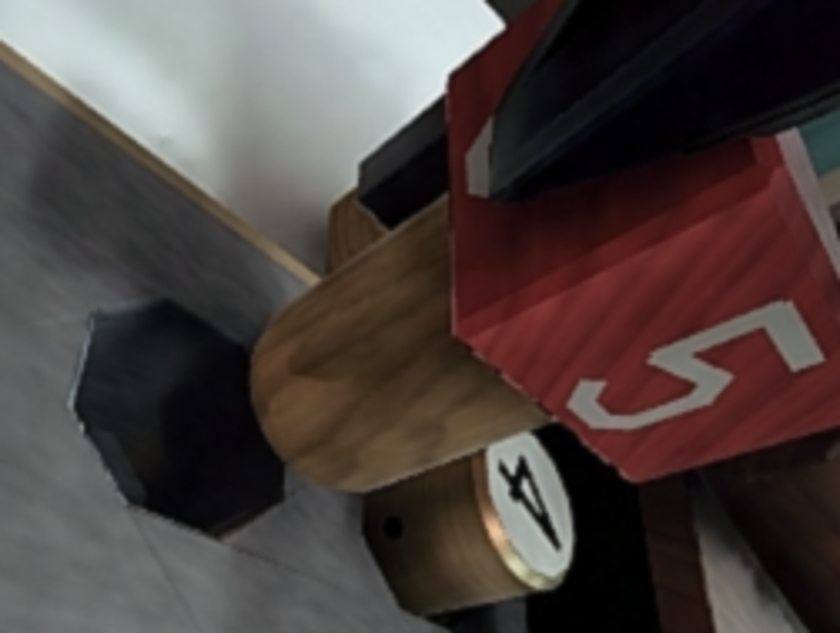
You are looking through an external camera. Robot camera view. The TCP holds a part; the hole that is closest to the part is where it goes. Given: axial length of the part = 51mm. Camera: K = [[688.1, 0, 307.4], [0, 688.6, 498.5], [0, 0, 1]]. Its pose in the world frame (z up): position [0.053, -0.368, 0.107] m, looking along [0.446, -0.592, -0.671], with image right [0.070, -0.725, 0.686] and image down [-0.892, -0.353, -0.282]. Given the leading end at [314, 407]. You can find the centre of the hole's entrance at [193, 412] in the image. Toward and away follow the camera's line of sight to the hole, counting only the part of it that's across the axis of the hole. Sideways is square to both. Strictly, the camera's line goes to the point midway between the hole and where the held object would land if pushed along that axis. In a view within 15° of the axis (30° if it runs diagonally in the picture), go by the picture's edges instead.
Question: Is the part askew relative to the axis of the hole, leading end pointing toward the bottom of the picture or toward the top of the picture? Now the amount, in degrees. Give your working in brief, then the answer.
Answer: Leading end at [314, 407]
50 mm back along its center line: [783, 163]
If it were straight, that would be at [780, 156]
The difference has a component of 6.6 px toward the bottom of the picture
At about 13.58 px/mm, that's 6.6 / 13.58 = 0.5 mm
Its tail end leans asin(0.5 / 50) = 1° that way, so its leading end points toward the top of the picture
Final answer: Up, 1°
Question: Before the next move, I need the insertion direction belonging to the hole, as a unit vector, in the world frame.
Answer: [0.00, 0.00, -1.00]
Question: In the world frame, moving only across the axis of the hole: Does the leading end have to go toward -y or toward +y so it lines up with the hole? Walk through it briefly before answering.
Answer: Move toward the bottom of the picture ≈ -6.7 mm, along [-0.66, -0.75, 0.00]
Move further from the camera ≈ -11.0 mm, along [0.75, -0.66, 0.00]
y: -6.7 × -0.75 + -11.0 × -0.66 = 12.3 mm
Final answer: +y
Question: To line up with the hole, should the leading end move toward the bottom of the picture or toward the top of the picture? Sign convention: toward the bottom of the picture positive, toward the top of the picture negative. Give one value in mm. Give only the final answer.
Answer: -6.7
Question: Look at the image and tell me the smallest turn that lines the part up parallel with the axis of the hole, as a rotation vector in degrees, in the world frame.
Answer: [0, 0, 0]
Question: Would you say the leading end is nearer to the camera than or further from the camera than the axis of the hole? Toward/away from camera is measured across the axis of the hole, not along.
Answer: Further
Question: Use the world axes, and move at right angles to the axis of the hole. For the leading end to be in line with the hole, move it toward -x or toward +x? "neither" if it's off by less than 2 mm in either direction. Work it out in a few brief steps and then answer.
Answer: Move toward the bottom of the picture ≈ -6.7 mm, along [-0.66, -0.75, 0.00]
Move further from the camera ≈ -11.0 mm, along [0.75, -0.66, 0.00]
x: -6.7 × -0.66 + -11.0 × 0.75 = -3.8 mm
Final answer: -x
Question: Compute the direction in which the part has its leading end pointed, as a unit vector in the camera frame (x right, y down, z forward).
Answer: [-0.69, 0.27, 0.67]
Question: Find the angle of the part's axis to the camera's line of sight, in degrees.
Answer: 52°
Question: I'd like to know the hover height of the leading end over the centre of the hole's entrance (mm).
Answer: 7.4 mm
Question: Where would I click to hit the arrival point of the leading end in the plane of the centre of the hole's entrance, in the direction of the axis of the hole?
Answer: [275, 428]
